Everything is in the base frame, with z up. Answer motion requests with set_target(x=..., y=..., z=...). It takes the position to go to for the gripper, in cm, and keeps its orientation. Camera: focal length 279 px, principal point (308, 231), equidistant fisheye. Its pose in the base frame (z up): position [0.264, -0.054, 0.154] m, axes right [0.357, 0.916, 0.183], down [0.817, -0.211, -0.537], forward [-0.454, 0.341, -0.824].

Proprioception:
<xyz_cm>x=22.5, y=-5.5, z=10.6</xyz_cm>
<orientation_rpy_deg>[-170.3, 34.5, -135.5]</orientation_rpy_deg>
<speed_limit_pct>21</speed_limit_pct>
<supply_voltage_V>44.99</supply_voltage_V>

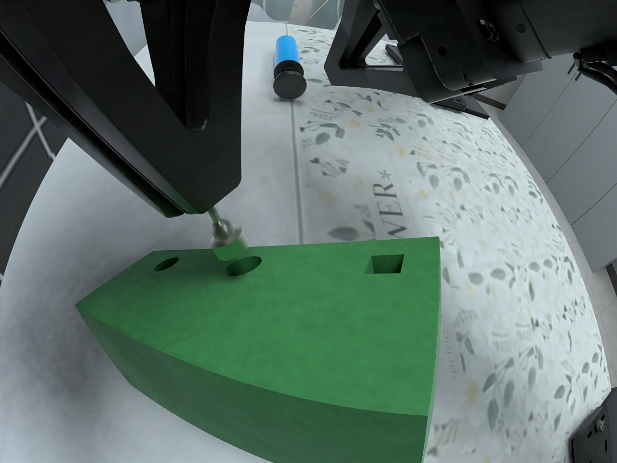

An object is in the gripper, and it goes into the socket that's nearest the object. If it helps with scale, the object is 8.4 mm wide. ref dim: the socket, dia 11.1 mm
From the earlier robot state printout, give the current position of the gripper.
x=22.5, y=-5.5, z=10.6

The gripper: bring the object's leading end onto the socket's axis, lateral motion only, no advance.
set_target(x=21.8, y=-5.4, z=10.0)
